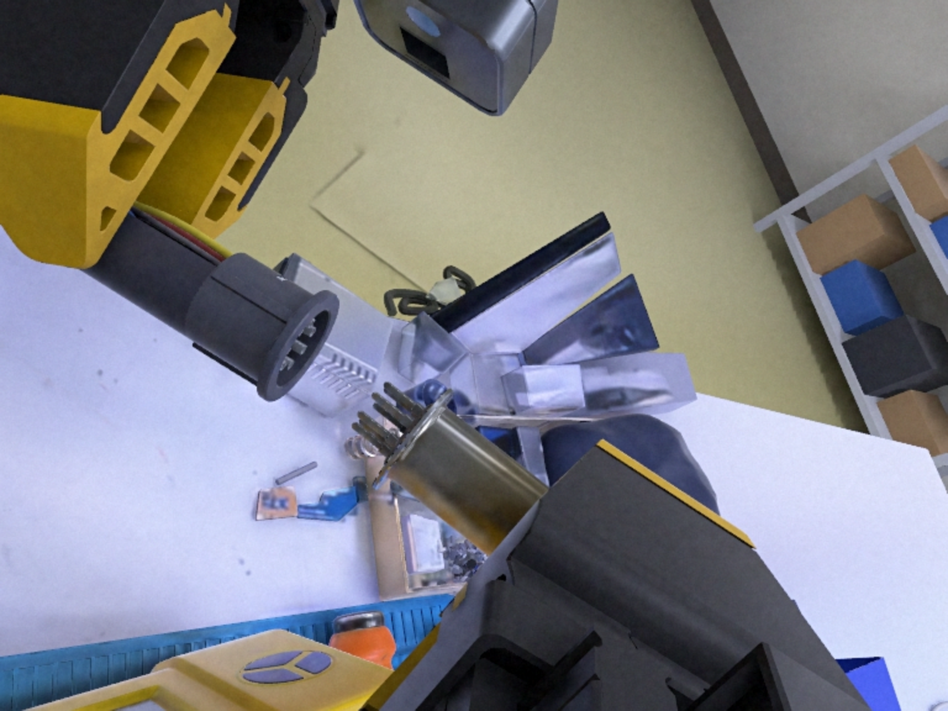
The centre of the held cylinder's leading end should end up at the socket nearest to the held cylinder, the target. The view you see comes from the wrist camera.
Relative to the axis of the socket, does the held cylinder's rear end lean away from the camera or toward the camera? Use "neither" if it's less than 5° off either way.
neither
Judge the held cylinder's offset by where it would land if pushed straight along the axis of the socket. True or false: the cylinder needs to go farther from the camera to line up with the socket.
True
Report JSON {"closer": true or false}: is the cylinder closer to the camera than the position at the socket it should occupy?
{"closer": true}
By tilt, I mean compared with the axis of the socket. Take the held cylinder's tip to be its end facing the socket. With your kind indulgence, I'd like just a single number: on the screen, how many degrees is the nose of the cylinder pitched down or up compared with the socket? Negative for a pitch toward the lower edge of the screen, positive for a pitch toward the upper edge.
+6°
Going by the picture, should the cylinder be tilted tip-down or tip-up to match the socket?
tip-down
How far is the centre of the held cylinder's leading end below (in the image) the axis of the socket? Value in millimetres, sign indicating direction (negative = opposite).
2.8
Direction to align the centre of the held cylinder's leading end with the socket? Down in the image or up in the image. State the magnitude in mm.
2.8 mm up
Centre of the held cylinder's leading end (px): (369, 403)
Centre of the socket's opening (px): (304, 349)
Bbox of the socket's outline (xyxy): [277, 311, 329, 387]
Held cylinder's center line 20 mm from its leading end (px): (436, 456)
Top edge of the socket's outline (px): (328, 311)
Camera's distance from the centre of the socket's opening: 17.1 cm
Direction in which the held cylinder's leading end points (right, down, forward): [-0.79, -0.61, 0.07]
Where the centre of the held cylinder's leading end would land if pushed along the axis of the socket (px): (296, 357)
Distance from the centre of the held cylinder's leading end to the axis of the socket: 3.3 mm
